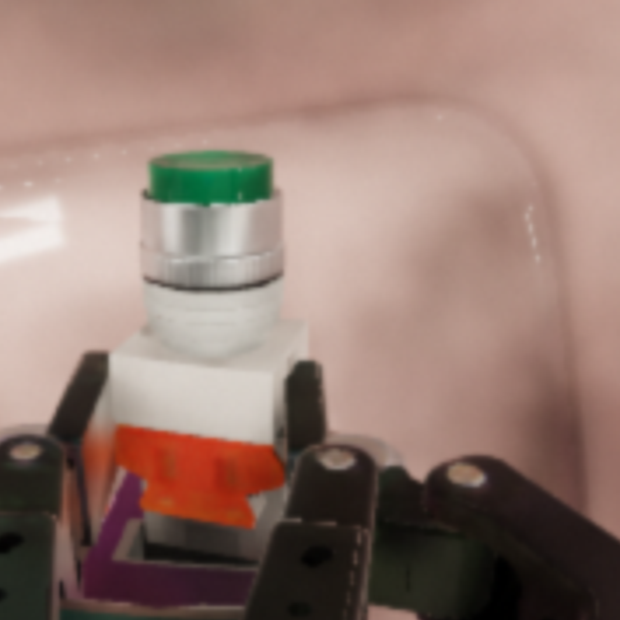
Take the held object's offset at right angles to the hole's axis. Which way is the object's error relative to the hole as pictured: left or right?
Right

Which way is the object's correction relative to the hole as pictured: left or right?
Left

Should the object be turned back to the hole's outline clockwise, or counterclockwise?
counterclockwise

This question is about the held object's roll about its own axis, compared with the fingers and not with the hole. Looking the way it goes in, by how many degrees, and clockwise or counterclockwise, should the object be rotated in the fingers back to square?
It should be rotated 15° counterclockwise back to square.
